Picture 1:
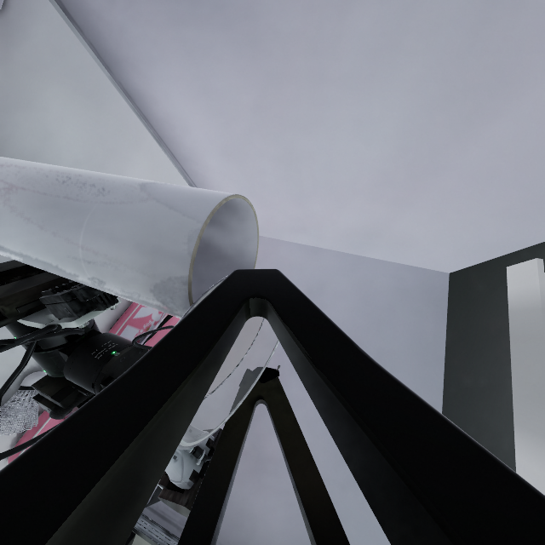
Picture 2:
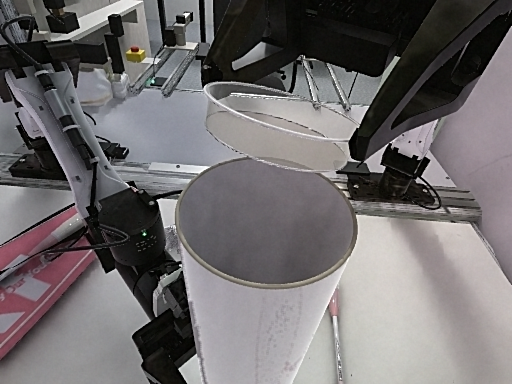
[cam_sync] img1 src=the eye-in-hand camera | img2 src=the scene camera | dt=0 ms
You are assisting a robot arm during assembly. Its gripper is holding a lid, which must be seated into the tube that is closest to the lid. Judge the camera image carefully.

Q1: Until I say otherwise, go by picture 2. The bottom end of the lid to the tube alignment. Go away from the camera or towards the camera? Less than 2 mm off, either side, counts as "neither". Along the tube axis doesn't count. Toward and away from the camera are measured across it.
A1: Towards
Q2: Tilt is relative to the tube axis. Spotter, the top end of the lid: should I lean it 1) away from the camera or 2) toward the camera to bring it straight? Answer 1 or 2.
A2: 2
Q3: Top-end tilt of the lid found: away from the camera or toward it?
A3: The top end is tilted 12° away from the camera.
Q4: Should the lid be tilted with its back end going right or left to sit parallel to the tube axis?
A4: Left
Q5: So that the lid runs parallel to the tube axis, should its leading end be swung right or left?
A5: Right
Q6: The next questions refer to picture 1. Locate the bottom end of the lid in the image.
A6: (228, 335)
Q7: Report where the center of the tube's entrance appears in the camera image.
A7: (235, 264)
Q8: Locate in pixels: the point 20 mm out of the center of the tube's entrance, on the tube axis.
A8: (272, 273)
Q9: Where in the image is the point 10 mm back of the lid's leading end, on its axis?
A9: (246, 347)
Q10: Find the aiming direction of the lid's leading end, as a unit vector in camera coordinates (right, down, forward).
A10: [-0.83, -0.36, 0.42]
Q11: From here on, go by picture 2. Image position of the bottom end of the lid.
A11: (276, 137)
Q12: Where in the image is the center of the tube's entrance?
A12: (267, 207)
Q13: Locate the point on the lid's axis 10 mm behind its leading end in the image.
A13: (283, 114)
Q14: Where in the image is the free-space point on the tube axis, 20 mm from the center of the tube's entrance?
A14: (273, 162)
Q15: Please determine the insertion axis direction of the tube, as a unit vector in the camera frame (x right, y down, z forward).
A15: [-0.07, 0.75, 0.66]
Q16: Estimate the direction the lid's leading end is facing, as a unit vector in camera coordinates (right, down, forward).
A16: [-0.24, 0.84, 0.48]
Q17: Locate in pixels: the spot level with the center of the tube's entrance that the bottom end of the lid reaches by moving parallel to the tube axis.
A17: (274, 157)
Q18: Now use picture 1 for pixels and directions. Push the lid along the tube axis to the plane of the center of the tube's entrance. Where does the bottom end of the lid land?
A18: (207, 328)
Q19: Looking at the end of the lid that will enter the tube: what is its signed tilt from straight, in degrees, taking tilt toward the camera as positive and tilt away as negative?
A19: -10°
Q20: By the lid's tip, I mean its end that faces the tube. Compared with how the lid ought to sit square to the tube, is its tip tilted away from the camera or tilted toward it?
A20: Away from the camera
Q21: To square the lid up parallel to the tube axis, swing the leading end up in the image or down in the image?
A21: Down
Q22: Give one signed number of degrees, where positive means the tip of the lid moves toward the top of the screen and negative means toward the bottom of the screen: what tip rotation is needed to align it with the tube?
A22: -11
